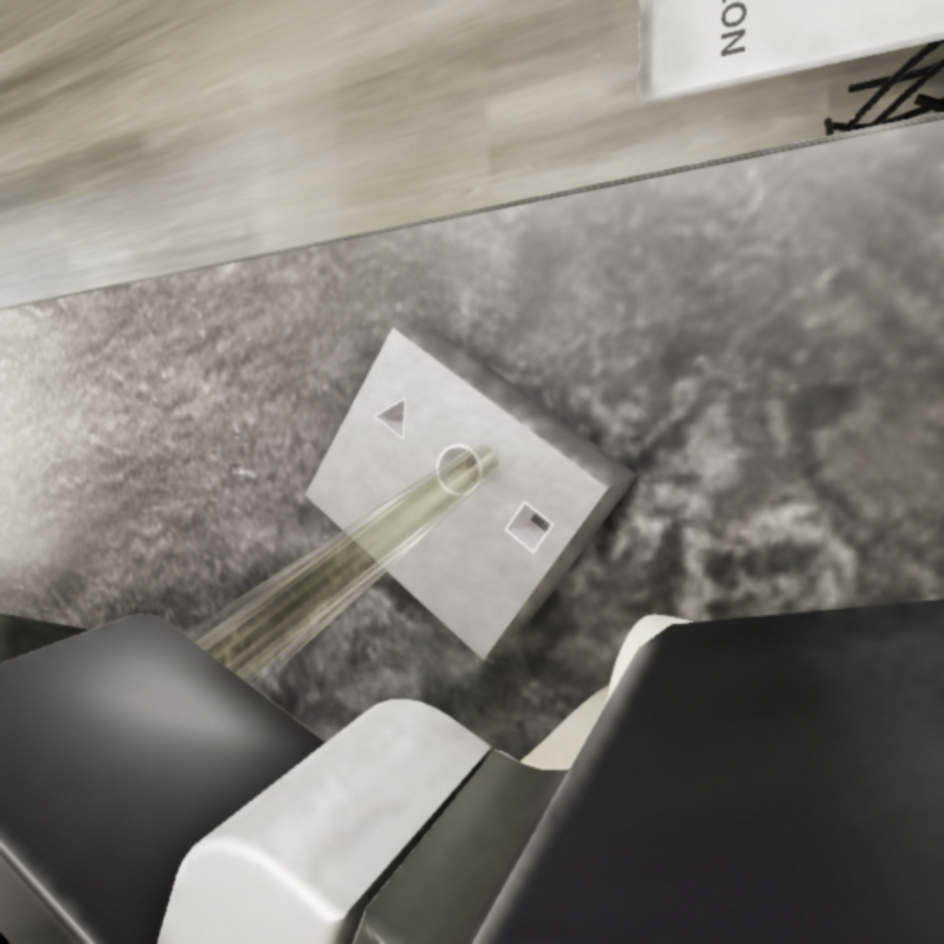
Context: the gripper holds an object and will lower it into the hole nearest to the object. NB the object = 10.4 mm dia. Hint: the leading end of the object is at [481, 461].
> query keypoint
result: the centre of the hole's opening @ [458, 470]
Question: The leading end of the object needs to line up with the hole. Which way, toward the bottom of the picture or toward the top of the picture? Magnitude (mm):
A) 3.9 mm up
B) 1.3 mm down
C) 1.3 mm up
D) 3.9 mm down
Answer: B
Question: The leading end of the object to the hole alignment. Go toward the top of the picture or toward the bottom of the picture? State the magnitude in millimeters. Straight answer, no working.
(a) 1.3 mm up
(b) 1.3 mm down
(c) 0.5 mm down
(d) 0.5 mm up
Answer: b
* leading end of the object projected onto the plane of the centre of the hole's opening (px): [483, 461]
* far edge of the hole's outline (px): [439, 473]
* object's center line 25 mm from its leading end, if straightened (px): [438, 468]
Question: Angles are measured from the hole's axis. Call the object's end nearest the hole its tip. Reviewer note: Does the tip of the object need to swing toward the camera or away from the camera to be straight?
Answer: The tip needs to swing 9° toward the camera.
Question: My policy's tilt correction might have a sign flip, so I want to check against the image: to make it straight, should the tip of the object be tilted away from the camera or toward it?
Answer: The tip should be tilted toward the camera.
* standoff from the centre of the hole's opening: 1.5 mm
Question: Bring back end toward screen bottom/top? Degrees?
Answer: Toward screen top, 9°
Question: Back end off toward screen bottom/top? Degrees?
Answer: Toward screen bottom, 9°
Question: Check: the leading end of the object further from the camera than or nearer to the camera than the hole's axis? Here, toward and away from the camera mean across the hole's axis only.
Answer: nearer
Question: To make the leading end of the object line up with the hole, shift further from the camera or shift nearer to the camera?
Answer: further
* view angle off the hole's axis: 29°
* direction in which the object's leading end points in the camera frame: [0.28, -0.22, 0.93]
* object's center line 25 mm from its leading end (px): [454, 481]
